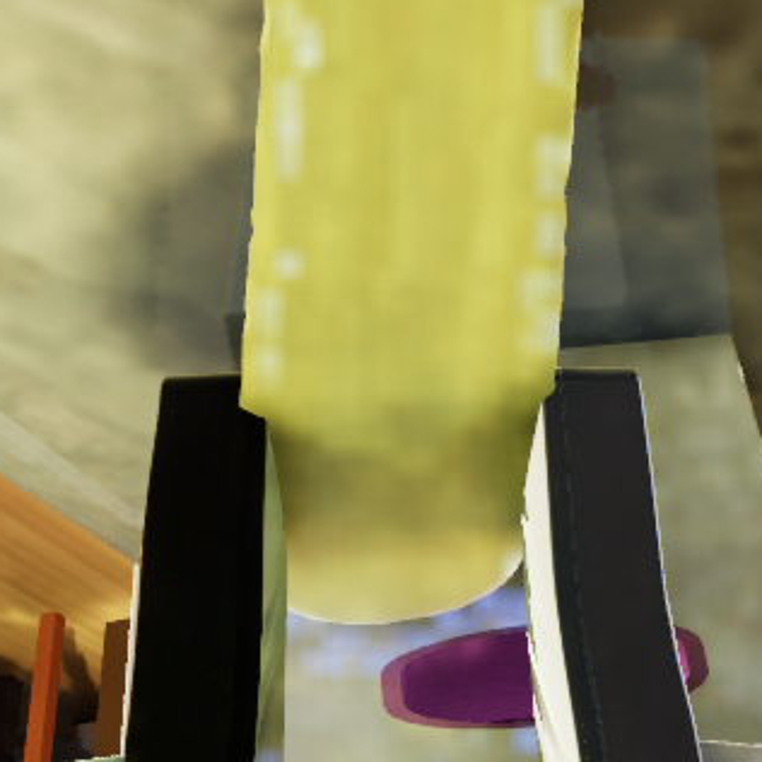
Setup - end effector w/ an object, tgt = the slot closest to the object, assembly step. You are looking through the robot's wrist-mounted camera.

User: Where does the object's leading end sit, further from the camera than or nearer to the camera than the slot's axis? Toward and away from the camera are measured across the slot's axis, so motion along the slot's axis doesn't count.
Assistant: further
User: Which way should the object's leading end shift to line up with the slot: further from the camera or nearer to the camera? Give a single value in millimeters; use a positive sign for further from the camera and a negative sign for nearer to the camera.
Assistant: -1
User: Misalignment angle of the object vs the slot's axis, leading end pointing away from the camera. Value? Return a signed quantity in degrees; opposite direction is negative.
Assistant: +1
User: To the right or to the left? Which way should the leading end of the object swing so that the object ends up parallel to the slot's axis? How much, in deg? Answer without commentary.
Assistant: left, 1°
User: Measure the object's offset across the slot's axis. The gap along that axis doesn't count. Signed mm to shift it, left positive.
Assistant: -15 mm
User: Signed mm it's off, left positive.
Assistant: 15 mm
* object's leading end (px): (393, 612)
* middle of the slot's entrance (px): (544, 673)
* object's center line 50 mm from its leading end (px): (376, 292)
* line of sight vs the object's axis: 22°
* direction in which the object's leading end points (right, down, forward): [0.01, 0.49, 0.87]
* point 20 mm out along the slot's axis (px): (568, 588)
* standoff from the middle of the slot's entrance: 8 mm
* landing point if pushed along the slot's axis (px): (393, 645)
